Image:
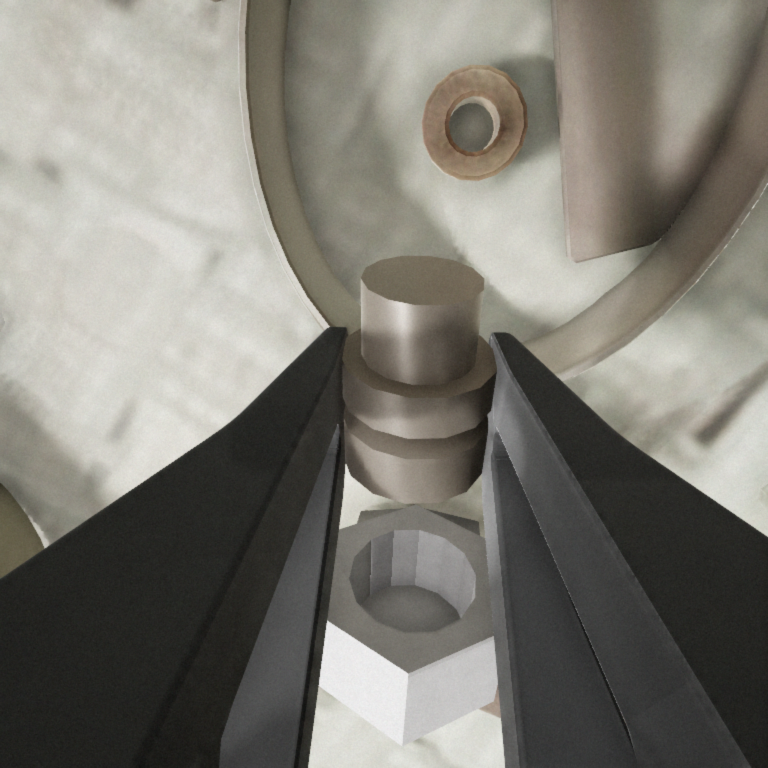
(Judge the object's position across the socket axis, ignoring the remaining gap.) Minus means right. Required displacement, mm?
-1.5 mm
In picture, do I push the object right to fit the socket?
Yes
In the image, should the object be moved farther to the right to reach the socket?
Yes
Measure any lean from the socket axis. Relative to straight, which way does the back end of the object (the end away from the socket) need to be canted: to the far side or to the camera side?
Far side
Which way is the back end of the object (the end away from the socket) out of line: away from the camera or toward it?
Toward it
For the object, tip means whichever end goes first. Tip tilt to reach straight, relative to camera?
2° toward the camera.
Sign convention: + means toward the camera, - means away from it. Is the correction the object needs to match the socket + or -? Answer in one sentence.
The correction is -.
